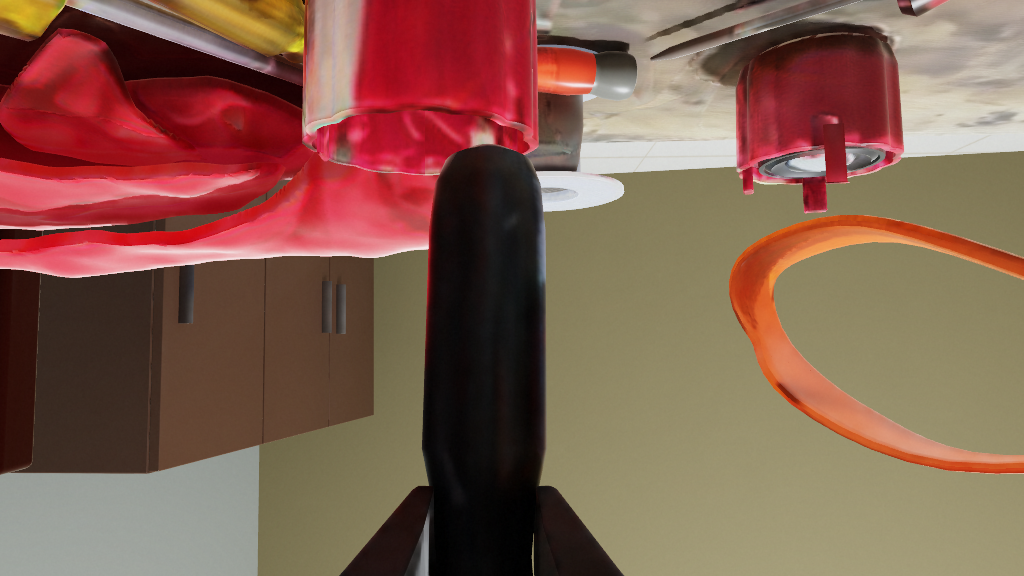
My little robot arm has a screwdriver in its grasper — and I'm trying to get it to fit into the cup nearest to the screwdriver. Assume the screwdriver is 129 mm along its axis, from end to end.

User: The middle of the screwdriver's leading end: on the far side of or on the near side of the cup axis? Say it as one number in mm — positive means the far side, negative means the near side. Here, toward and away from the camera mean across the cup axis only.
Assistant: -23.3
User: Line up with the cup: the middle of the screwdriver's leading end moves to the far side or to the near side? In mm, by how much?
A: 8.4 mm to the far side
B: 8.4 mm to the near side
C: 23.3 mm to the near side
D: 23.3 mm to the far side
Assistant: D
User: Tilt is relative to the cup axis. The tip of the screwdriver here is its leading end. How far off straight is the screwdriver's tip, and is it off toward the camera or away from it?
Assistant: 11°, away from the camera
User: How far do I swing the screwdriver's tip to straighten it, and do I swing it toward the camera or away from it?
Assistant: 11°, toward the camera
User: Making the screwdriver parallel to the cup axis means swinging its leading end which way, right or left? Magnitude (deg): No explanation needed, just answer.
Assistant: 2 degrees left
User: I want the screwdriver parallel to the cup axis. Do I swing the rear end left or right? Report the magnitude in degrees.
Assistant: 2 degrees right
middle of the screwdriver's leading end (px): (488, 155)
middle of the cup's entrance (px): (423, 146)
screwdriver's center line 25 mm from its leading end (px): (487, 285)
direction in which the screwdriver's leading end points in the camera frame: [0.00, -0.96, 0.29]
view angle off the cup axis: 73 degrees
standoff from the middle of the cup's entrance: 8.8 mm
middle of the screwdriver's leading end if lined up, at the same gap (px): (423, 185)
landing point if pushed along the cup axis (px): (487, 110)
